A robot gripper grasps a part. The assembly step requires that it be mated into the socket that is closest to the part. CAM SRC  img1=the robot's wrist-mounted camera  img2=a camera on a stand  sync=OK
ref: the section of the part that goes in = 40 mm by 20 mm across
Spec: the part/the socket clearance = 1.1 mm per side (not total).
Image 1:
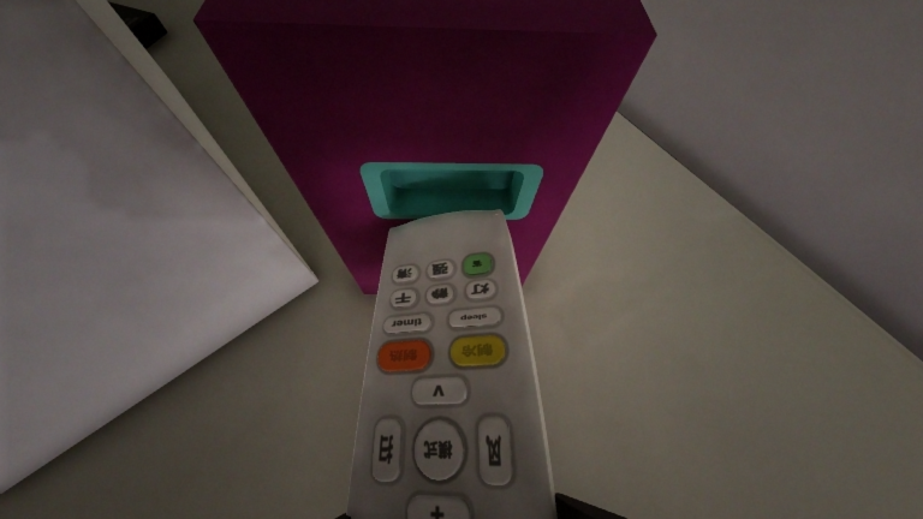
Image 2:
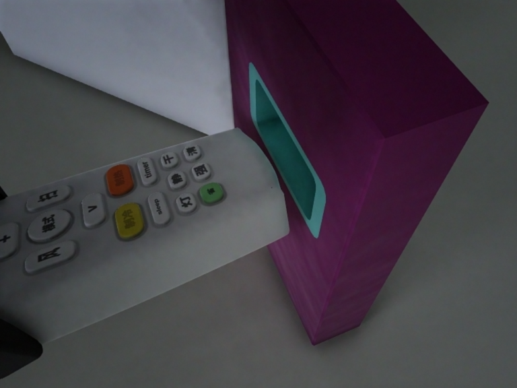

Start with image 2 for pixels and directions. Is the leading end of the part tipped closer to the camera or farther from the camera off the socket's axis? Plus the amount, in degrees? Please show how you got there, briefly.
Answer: If it were straight, the part would be seen about 77° from end-on
It's seen about 78° from end-on
Its tail end leans 78 - 77 = 1° farther from the camera, so its leading end points closer to the camera
So: 1° closer

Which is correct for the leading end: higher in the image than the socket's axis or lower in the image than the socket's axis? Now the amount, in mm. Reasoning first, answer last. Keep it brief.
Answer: Leading end at (270, 175), socket at (282, 148)
Gap along the axis ≈ 3.7 mm
Pushed straight in, it lands at (280, 171)
Its miss has a component of 21.3 px down in the image
Scale that way ≈ 3.24 px/mm
Offset = 21.3 / 3.24 = 6.6 mm
So: 6.6 mm lower

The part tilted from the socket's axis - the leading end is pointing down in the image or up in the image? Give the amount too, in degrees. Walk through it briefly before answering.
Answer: Leading end at (270, 175)
50 mm back along its center line: (116, 231)
If it were straight, that would be at (115, 229)
The difference has a component of 2.6 px down in the image
At about 3.35 px/mm, that's 2.6 / 3.35 = 0.8 mm
Its tail end leans asin(0.8 / 50) = 1° that way, so its leading end points up in the image
So: 1° up

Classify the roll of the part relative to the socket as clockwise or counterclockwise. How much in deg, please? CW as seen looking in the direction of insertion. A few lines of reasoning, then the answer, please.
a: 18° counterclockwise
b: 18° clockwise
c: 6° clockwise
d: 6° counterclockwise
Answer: Across its leading end, its midline runs from (265, 151) to (274, 197)
Matched to the socket, that would run from (269, 157) to (270, 191)
So it's rolled about 18° counterclockwise
So: a

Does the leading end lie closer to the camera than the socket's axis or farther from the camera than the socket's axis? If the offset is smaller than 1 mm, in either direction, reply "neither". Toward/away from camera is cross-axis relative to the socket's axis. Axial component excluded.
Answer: farther

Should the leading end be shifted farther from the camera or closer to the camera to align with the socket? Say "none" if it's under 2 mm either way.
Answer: closer
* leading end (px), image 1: (451, 225)
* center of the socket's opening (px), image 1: (452, 194)
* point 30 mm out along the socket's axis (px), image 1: (453, 282)
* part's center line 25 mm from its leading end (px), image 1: (451, 295)
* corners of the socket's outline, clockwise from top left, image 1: (377, 169), (526, 171), (512, 215), (390, 214)
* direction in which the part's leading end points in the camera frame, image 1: [-0.02, -0.90, 0.43]
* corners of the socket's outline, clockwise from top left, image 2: (255, 74), (317, 182), (309, 224), (256, 123)
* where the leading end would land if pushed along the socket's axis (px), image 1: (451, 216)
